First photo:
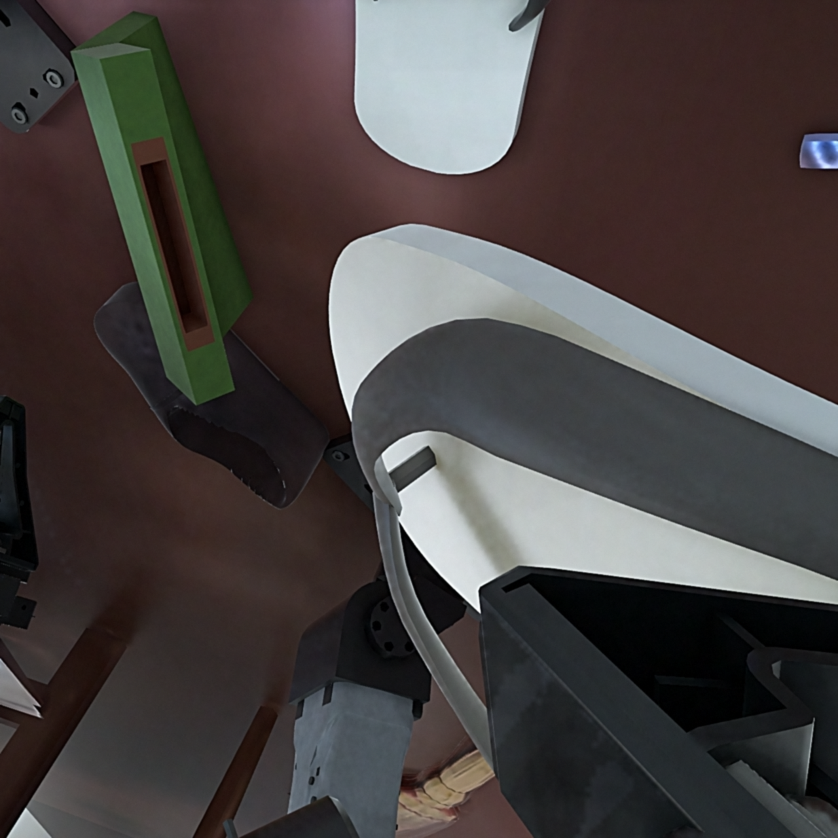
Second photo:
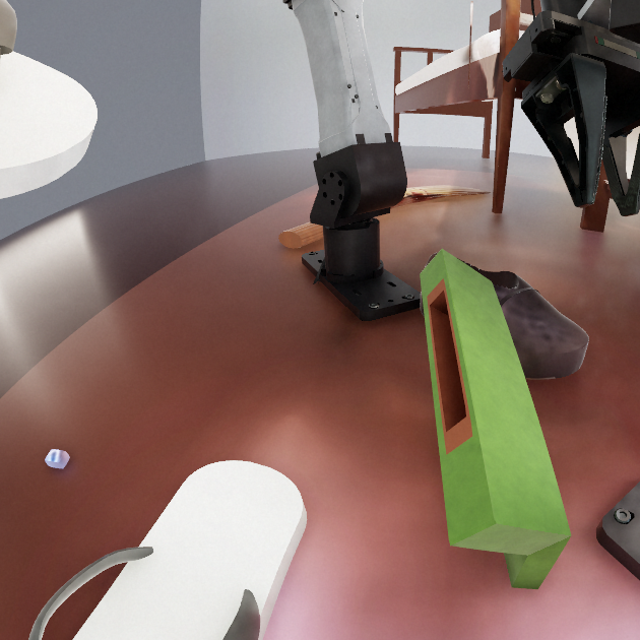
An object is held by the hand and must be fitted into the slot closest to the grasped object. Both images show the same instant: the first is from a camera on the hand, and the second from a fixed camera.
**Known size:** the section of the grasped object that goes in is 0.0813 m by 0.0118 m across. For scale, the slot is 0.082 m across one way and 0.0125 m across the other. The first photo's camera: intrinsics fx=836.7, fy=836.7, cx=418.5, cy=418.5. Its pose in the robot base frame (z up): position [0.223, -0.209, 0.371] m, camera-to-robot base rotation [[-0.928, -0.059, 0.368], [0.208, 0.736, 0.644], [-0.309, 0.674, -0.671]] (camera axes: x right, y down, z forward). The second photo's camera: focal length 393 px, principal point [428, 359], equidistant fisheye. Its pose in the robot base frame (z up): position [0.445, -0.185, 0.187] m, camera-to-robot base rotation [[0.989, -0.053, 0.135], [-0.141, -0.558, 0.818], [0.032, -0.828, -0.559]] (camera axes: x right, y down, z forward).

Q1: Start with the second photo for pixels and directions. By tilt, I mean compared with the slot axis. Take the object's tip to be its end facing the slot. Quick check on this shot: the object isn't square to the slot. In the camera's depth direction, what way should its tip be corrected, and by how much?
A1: Toward the camera, 8°

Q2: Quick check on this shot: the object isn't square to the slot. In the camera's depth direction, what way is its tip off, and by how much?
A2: Away from the camera, 8°

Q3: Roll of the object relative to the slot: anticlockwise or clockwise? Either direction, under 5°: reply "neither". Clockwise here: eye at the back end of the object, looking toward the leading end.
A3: neither

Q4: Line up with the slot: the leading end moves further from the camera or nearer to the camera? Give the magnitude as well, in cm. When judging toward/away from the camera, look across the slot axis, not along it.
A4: Further, 1.30 cm

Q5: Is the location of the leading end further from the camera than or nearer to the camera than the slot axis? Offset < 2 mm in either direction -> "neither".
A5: Nearer

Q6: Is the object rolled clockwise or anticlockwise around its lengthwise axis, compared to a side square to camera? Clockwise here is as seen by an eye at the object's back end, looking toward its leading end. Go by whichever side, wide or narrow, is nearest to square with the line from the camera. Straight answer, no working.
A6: Clockwise

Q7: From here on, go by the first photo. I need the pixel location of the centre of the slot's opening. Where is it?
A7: [176, 250]

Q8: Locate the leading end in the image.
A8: [353, 366]

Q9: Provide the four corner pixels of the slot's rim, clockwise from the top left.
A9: [139, 165], [166, 158], [208, 325], [185, 333]

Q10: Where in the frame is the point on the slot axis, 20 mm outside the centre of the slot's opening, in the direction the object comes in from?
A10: [193, 261]

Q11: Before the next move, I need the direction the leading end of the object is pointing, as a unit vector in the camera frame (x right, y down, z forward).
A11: [-0.51, -0.32, 0.80]

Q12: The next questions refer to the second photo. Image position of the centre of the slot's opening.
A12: [444, 350]

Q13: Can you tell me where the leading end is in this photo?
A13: [72, 157]

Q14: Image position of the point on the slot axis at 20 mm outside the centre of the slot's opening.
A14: [408, 331]

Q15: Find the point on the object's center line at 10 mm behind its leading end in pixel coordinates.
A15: [53, 148]

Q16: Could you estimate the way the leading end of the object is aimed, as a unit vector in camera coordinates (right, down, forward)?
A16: [0.73, 0.36, 0.58]

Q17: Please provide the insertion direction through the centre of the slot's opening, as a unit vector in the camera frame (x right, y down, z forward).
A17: [0.79, 0.39, 0.47]

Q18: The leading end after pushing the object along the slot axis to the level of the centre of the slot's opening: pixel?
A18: [460, 353]

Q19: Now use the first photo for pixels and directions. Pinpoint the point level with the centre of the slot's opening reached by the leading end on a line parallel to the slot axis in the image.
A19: [152, 235]
